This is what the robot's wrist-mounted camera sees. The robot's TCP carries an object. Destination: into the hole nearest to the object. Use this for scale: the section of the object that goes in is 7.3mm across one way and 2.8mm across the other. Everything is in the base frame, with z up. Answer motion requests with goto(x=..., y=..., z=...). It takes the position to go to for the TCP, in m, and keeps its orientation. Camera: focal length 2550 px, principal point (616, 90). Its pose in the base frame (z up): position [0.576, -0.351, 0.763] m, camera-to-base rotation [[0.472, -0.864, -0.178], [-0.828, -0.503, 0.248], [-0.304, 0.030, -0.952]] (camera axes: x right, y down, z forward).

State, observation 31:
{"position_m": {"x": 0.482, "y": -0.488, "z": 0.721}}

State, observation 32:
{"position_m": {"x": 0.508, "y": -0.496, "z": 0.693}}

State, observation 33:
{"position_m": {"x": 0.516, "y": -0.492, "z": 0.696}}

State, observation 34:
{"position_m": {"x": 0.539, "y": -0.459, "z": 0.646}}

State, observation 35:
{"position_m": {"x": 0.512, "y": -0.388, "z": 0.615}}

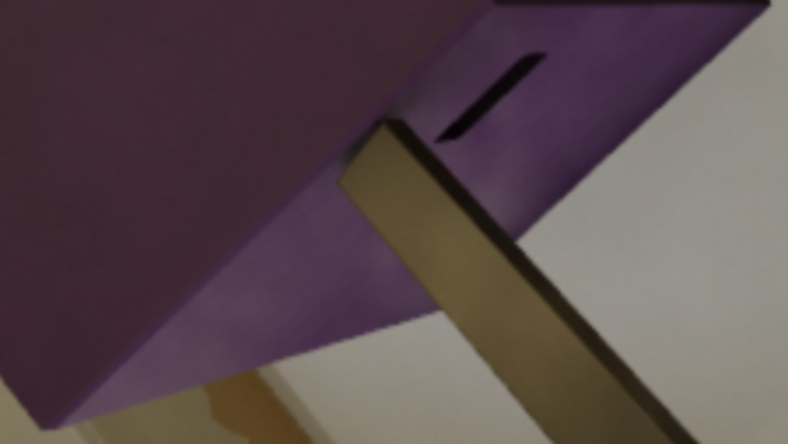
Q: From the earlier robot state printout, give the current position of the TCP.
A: {"x": 0.512, "y": -0.388, "z": 0.615}
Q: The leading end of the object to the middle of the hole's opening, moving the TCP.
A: goto(x=0.516, y=-0.388, z=0.597)
